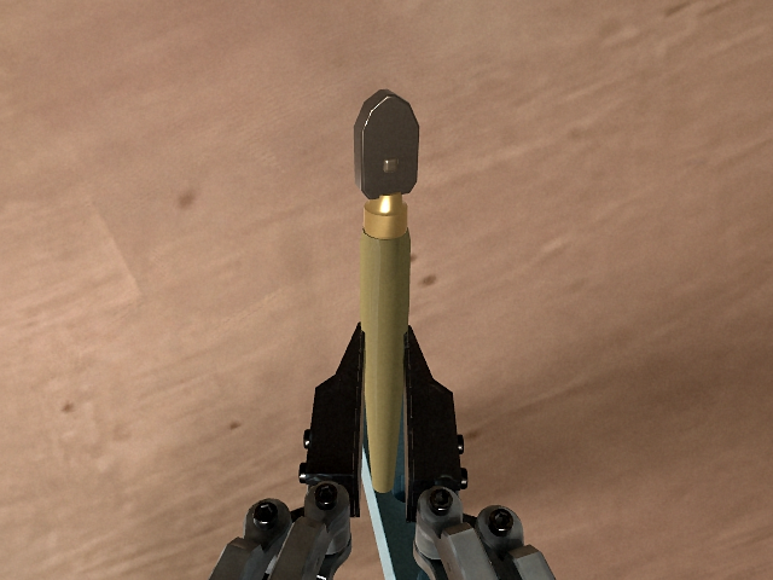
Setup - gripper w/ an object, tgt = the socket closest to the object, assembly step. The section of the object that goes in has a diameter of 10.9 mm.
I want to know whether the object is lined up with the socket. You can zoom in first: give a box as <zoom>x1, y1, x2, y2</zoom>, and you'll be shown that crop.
<zoom>300, 410, 440, 550</zoom>
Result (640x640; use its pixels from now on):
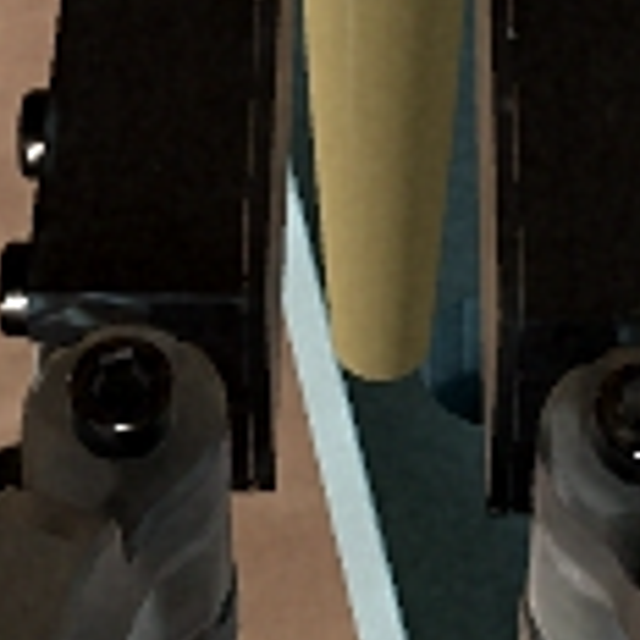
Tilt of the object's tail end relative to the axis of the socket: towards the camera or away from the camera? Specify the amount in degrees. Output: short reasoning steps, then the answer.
Leading end at [381, 337]
30 mm back along its center line: [383, 102]
If it were straight, that would be at [377, 123]
The difference has a component of 21.3 px away from the camera
At about 10.4 px/mm, that's 21.3 / 10.4 = 2.0 mm
Its tail end leans asin(2.0 / 30) = 4° that way, so its leading end points towards the camera
So: 4° away
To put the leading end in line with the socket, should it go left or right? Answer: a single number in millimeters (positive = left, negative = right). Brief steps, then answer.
Leading end at [381, 337], socket at [492, 358]
Gap along the axis ≈ 6.1 mm
Pushed straight in, it lands at [381, 376]
Its miss has a component of 110.7 px left
Scale that way ≈ 11.36 px/mm
Offset = 110.7 / 11.36 = 9.7 mm
So: -9.7
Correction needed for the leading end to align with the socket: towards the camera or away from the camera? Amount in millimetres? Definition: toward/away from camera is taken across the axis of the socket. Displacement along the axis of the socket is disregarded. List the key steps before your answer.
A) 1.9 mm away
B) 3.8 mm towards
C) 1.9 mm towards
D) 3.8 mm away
Leading end at [381, 337], socket at [492, 358]
Gap along the axis ≈ 6.1 mm
Pushed straight in, it lands at [381, 376]
Its miss has a component of 19.7 px towards the camera
Scale that way ≈ 10.24 px/mm
Offset = 19.7 / 10.24 = 1.9 mm
So: A
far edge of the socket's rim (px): [491, 293]
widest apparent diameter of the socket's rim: 147 px
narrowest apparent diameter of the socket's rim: 131 px
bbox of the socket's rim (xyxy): [419, 293, 565, 426]
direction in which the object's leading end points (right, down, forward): [-0.01, 0.82, 0.57]
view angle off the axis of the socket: 32°
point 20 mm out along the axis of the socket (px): [496, 224]
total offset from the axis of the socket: 9.9 mm
